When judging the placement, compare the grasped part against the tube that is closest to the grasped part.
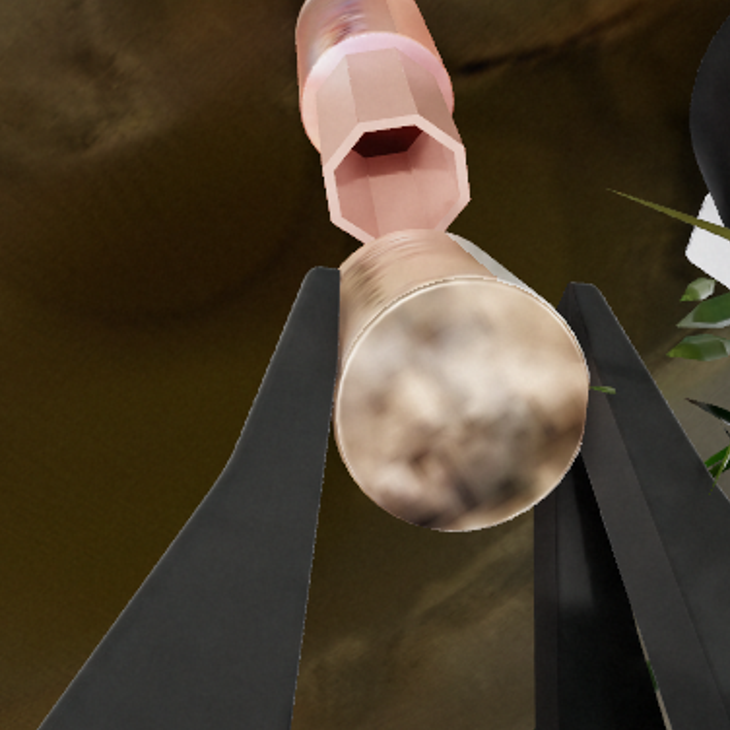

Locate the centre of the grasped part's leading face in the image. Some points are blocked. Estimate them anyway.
(417, 327)
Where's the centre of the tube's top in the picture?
(397, 184)
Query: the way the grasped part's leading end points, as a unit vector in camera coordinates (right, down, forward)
[-0.19, -0.11, 0.98]
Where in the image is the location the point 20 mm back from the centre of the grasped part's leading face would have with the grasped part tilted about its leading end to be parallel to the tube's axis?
(437, 417)
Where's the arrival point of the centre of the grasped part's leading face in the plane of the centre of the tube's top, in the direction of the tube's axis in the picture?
(404, 269)
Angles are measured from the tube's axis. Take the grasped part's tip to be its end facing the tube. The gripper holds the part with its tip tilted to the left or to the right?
The tip is tilted to the left.
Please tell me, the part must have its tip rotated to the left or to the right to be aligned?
To the right.
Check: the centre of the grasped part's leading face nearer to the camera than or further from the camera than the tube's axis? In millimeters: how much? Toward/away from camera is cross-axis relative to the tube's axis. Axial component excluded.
13.1 mm further
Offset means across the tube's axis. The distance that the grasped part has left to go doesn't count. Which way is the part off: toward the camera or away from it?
Away from the camera, 13.1 mm.
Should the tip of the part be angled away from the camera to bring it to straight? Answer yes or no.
no
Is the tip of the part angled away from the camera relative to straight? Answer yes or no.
yes
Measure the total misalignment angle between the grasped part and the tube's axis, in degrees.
18
